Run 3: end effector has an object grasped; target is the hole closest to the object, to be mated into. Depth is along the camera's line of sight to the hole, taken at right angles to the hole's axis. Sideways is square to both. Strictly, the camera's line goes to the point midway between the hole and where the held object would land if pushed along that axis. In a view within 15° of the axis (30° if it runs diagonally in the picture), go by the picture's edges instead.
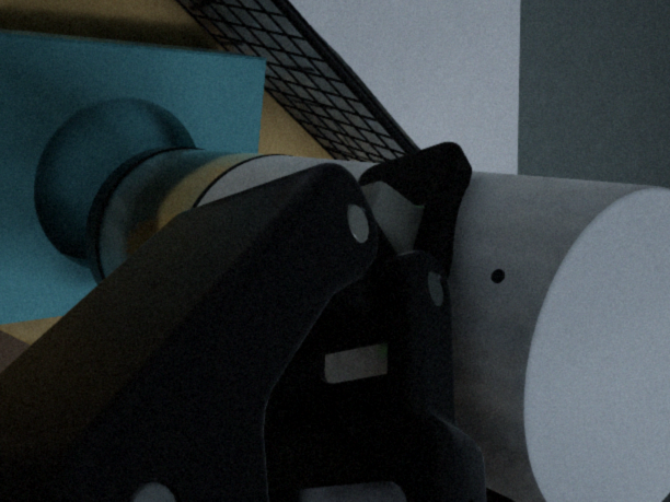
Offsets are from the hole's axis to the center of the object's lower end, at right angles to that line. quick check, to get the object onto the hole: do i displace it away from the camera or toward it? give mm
toward the camera, 10.9 mm
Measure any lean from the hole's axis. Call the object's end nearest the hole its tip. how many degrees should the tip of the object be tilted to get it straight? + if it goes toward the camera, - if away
+8°
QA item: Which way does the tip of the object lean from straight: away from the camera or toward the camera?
The tip leans 8° away from the camera.
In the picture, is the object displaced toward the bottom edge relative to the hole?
Yes
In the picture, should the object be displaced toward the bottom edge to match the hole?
No
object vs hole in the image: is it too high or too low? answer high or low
low
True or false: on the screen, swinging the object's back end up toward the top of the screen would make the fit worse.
True
